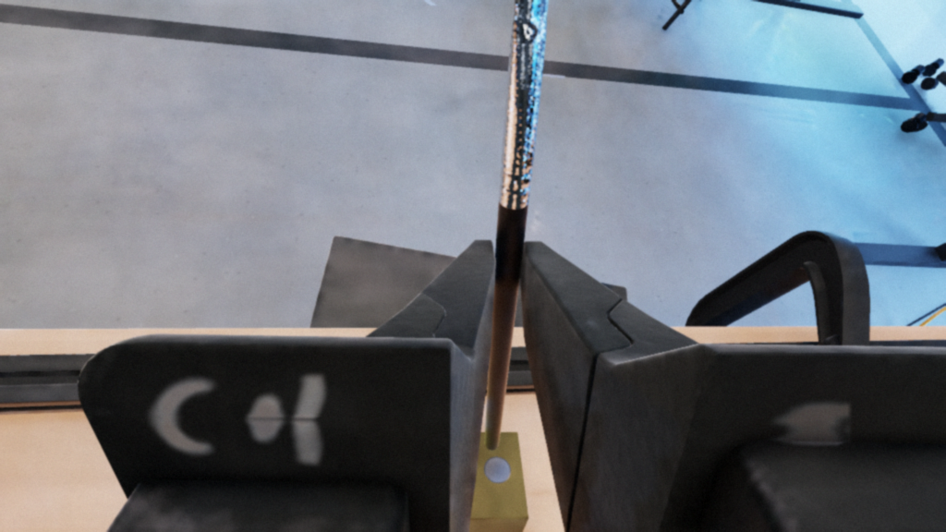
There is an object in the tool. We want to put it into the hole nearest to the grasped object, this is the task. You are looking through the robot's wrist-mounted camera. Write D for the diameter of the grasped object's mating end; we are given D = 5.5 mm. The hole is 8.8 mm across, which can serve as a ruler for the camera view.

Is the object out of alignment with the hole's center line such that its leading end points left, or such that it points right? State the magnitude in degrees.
Right, 4 deg

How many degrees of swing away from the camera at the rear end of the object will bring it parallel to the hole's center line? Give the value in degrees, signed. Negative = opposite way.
2

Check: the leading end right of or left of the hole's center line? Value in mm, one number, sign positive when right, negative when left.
-4.3

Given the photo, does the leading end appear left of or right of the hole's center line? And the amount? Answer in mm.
Left, 4.3 mm

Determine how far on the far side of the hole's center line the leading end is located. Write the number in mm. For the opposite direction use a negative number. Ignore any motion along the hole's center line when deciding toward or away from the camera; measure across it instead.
1.7

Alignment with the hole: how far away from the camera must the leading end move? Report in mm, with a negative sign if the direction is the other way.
-1.7

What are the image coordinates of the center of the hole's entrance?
x=497, y=469

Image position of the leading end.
x=491, y=445

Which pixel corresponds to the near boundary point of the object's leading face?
x=489, y=451

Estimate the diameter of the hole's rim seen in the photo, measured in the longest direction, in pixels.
26 px

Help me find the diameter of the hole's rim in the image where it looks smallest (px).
23 px

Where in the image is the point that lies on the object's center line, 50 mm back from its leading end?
x=499, y=360

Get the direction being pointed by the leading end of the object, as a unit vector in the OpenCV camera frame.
[-0.02, 0.72, 0.70]

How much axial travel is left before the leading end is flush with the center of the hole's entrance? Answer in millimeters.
12.6 mm

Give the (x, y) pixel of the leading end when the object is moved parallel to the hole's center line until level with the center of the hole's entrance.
x=487, y=461

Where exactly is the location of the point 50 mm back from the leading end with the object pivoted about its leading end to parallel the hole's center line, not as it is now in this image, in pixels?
x=513, y=359

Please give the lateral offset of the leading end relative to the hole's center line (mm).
4.6 mm
